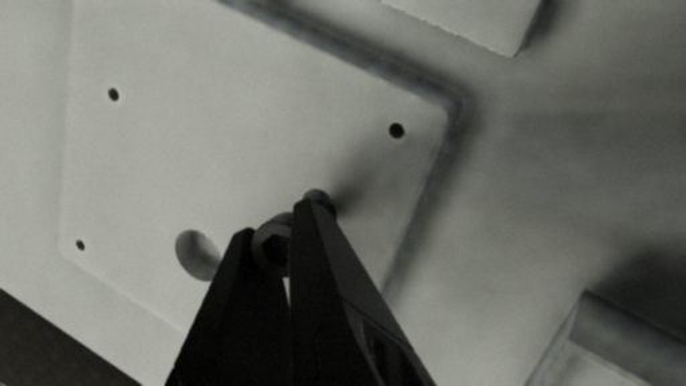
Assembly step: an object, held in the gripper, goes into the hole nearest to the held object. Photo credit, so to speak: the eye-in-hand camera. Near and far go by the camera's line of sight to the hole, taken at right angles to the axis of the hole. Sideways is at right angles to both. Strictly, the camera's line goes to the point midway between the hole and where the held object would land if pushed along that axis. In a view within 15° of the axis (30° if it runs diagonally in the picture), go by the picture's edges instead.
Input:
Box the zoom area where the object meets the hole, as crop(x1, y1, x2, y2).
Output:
crop(220, 170, 370, 320)
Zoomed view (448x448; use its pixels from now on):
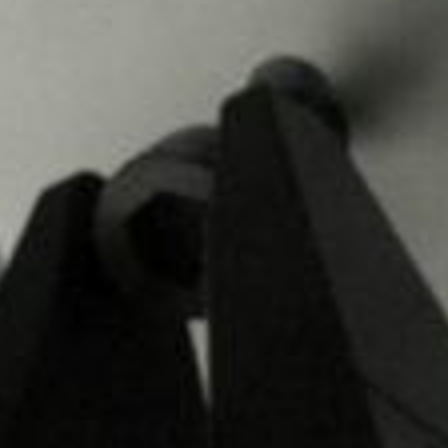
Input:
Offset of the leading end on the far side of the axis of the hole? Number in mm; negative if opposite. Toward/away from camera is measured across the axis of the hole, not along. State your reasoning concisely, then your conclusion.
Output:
Leading end at [304, 134], hole at [292, 104]
Gap along the axis ≈ 3.3 mm
Pushed straight in, it lands at [323, 118]
Its miss has a component of 14.1 px closer to the camera
Scale that way ≈ 9.09 px/mm
Offset = 14.1 / 9.09 = 1.6 mm
Answer: -1.6
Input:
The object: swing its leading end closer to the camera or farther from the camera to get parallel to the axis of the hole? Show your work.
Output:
Leading end at [304, 134]
20 mm back along its center line: [215, 205]
If it were straight, that would be at [181, 239]
The difference has a component of 43.3 px closer to the camera
At about 9.7 px/mm, that's 43.3 / 9.7 = 4.5 mm
Its rear end leans asin(4.5 / 20) = 13° that way, so its leading end points farther from the camera
Answer: Closer
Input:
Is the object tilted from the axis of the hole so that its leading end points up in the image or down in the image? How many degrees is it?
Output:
Down, 1 degree
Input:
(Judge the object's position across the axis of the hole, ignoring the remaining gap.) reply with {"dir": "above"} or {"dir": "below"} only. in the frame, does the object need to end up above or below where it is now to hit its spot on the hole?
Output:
{"dir": "above"}
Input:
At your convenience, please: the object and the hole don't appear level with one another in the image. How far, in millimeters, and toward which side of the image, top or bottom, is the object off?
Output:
Toward the bottom, 2.6 mm
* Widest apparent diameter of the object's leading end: 97 px
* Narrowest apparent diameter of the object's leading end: 87 px
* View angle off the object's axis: 26 degrees
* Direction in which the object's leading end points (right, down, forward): [0.31, -0.24, 0.92]
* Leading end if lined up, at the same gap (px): [274, 119]
